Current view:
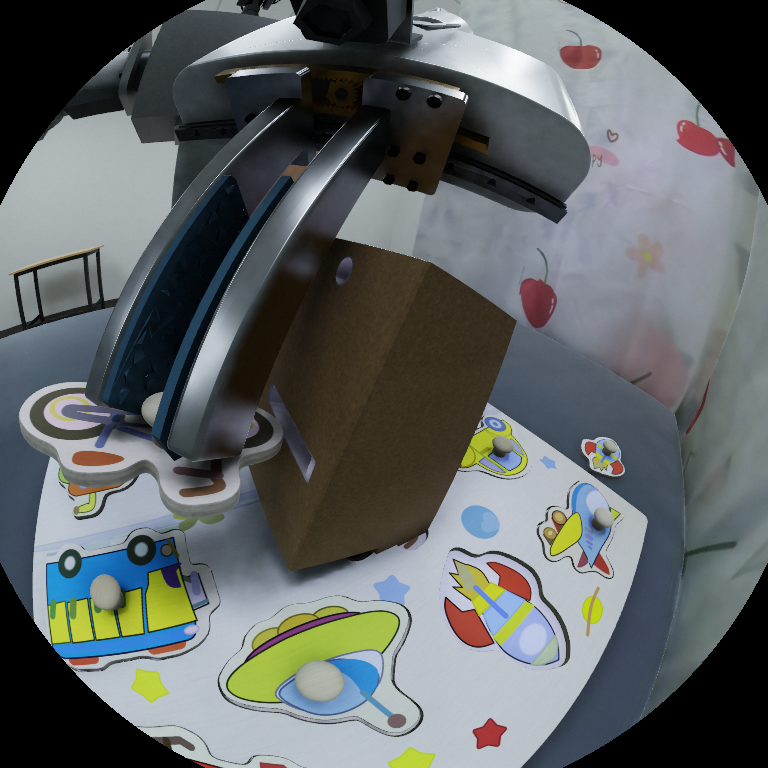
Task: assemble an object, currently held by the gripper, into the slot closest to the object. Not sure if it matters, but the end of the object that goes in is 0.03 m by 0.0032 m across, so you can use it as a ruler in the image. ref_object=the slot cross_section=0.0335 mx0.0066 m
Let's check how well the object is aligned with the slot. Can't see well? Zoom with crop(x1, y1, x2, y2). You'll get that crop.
crop(0, 190, 380, 570)
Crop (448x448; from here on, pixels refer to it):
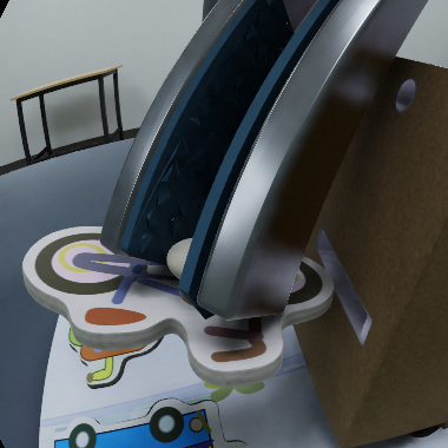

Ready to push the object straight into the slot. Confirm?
No. Turn the object 9° clockwise, as seen from its back end. Shift the object 1.4 mm toward the viewer. Then push it straight in.

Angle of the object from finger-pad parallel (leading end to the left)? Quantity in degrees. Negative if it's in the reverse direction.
-51

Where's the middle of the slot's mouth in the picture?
(337, 277)

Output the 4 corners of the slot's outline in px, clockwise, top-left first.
(322, 228), (367, 315), (358, 338), (317, 249)

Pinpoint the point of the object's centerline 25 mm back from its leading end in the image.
(224, 274)

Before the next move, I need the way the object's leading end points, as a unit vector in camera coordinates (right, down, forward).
[0.75, 0.11, 0.65]

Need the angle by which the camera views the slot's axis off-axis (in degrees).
67

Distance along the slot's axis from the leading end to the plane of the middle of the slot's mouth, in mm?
1.3 mm

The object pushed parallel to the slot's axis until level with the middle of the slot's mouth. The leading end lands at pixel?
(335, 282)
